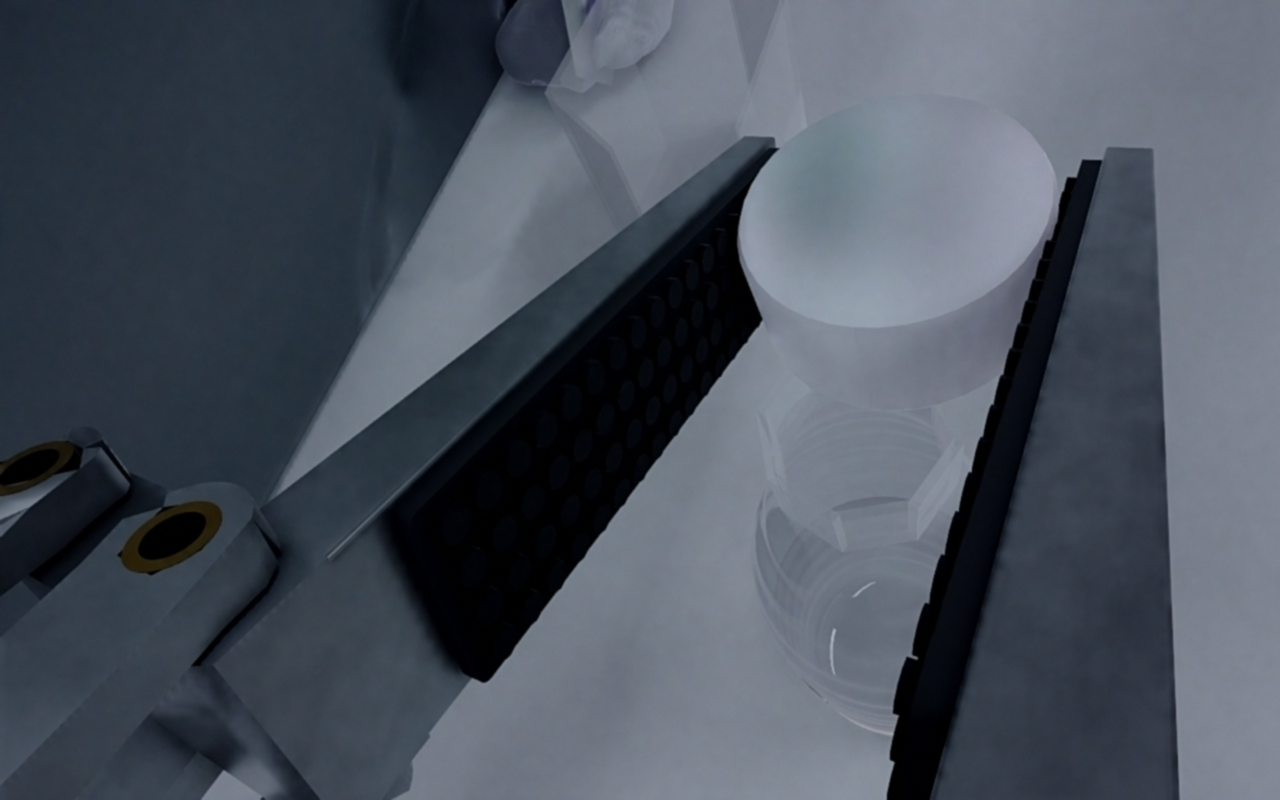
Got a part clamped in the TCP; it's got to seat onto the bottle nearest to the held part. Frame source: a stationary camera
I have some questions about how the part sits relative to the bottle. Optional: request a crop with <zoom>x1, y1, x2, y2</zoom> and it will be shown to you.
<zoom>650, 50, 1220, 620</zoom>
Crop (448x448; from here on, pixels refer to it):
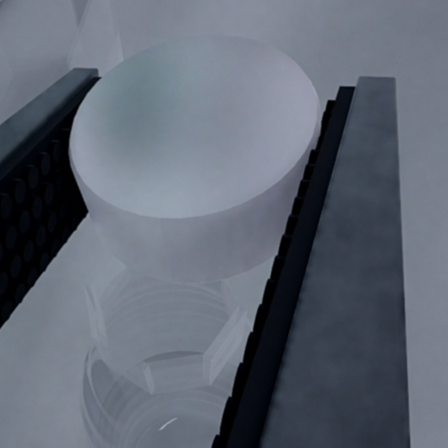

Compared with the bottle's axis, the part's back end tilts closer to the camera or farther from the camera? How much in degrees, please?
3° farther

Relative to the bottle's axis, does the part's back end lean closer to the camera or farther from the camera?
Farther

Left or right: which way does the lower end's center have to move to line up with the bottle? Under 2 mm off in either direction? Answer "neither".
Left

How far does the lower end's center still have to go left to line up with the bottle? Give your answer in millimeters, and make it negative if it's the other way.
+6.8

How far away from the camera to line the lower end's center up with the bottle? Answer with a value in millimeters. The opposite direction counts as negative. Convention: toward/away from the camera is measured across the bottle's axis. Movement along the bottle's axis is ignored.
-11.3

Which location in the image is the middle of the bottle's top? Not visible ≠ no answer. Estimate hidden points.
(160, 295)

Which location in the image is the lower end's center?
(195, 197)

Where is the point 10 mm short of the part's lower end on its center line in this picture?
(190, 158)

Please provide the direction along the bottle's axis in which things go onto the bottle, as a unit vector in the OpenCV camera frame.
[0.29, 0.43, 0.86]

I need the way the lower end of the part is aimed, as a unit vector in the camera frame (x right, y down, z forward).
[0.35, 0.47, 0.81]

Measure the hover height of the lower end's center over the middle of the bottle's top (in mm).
12.7

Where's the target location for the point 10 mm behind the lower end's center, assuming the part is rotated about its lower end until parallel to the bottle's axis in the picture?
(194, 161)

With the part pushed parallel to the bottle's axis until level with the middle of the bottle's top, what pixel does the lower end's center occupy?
(195, 235)
